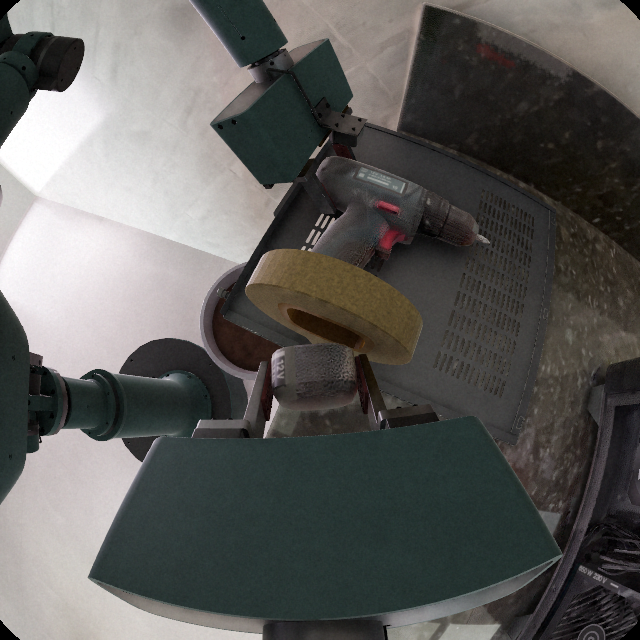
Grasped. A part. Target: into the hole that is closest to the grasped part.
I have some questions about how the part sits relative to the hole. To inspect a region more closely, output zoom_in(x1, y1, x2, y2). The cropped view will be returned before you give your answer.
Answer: zoom_in(240, 250, 390, 400)
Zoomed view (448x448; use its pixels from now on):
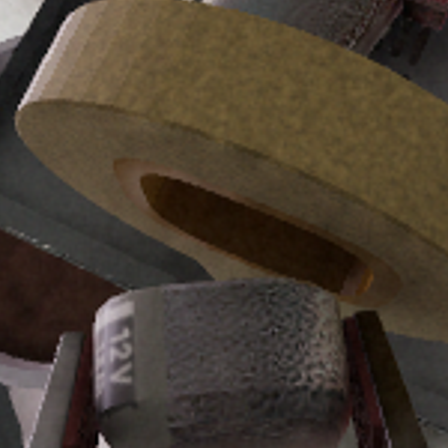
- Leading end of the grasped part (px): [218, 326]

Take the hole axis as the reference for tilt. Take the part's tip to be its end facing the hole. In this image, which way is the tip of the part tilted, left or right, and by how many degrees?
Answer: Left, 25 degrees

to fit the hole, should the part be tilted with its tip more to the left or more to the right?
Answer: right
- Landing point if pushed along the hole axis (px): [256, 240]
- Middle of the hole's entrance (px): [255, 239]

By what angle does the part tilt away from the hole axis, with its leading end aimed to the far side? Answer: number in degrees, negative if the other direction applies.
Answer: 19
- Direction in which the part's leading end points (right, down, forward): [-0.07, -0.86, 0.50]

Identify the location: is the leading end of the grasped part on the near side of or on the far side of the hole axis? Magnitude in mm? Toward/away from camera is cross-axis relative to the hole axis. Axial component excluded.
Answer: Hard to tell from this view: probably between 11 mm to the near side and 3 mm to the far side. I'd look again from closer, or from another side.
